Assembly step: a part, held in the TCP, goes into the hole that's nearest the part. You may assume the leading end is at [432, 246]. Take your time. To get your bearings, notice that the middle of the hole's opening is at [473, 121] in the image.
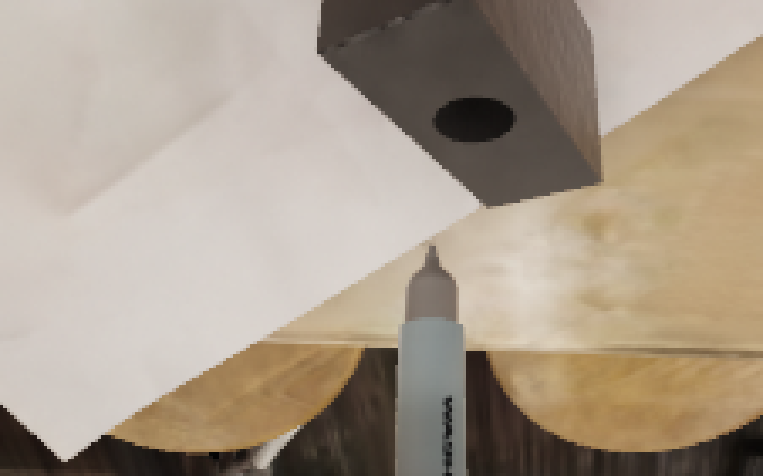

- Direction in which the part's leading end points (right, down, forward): [0.03, -0.92, 0.39]
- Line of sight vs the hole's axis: 57°
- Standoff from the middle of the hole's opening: 29 mm
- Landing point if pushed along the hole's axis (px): [435, 101]
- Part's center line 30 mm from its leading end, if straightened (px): [428, 426]
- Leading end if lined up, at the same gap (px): [474, 260]
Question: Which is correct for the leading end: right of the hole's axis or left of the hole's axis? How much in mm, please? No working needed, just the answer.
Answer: Left, 7 mm
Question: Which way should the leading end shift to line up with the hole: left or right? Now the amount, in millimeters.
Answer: Right, 7 mm
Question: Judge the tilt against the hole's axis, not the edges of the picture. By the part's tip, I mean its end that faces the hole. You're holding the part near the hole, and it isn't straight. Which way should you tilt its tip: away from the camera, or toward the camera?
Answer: toward
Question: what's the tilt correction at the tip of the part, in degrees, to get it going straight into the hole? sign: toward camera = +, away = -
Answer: +3°
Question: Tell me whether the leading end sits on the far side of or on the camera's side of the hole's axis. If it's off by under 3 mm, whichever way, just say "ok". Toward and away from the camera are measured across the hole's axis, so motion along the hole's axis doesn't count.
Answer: Camera's side
